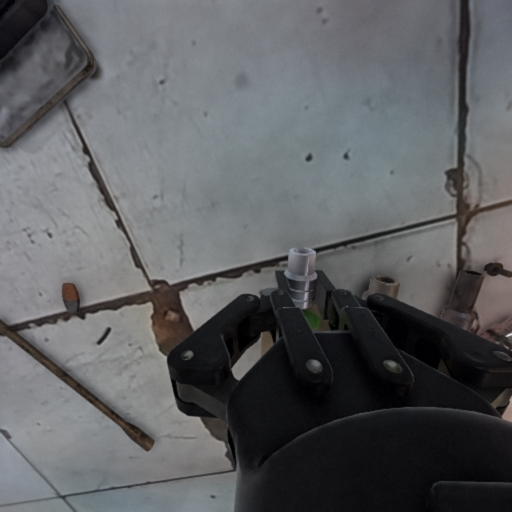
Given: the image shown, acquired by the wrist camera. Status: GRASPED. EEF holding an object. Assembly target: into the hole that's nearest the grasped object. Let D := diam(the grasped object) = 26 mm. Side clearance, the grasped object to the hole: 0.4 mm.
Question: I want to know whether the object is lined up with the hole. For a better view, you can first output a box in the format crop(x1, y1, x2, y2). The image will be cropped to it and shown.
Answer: crop(220, 210, 350, 340)
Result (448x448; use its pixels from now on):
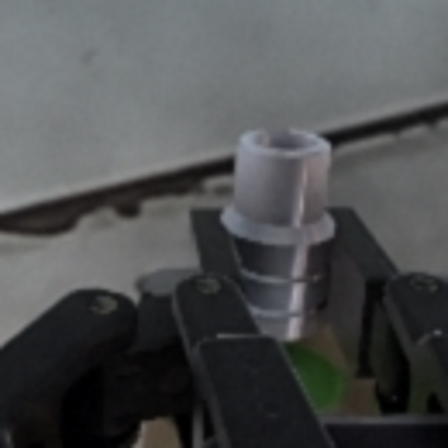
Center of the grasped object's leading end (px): (271, 312)
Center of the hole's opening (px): (282, 375)
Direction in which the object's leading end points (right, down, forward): [0.00, 0.95, 0.31]
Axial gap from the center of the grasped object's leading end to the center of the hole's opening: 13.9 mm
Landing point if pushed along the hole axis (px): (267, 363)
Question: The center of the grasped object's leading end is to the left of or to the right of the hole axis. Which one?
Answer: Left
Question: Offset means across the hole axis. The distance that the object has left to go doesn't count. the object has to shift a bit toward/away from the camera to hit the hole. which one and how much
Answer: toward, 4.0 mm
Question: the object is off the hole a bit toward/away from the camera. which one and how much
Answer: away, 4.0 mm
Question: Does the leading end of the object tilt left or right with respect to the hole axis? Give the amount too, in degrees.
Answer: 0°
